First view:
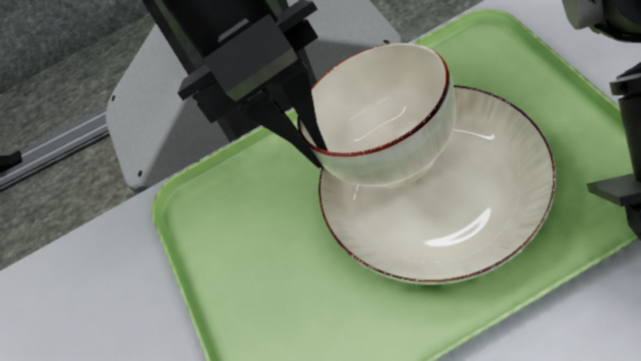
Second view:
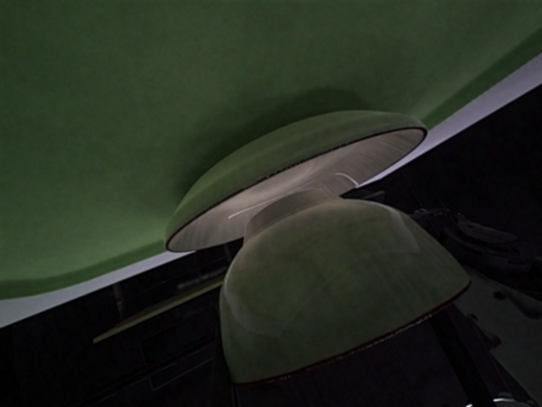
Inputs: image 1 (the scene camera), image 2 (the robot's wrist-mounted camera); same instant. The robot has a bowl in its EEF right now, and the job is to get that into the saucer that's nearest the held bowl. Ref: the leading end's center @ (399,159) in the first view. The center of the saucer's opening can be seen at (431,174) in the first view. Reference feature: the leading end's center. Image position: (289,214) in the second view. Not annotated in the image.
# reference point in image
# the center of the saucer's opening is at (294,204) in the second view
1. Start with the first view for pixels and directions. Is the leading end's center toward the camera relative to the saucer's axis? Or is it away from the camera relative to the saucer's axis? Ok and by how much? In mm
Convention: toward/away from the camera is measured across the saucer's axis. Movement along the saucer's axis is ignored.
away, 14.0 mm
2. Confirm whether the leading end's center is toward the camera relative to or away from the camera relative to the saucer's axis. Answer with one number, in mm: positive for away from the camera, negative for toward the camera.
14.0
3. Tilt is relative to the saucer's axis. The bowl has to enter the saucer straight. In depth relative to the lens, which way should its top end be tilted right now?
Toward the lens
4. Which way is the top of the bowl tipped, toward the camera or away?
away
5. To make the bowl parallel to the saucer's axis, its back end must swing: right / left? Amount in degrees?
right, 9 deg
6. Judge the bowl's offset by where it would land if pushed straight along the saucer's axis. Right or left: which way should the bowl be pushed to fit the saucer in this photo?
It should be pushed to the right.
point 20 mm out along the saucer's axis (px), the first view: (428,159)
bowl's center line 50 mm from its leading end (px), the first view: (378,113)
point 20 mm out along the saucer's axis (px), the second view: (306,229)
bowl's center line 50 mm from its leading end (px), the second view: (325,294)
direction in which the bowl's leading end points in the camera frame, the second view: [-0.36, -0.83, 0.42]
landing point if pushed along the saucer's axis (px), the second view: (283,203)
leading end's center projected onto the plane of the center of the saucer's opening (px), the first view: (401,165)
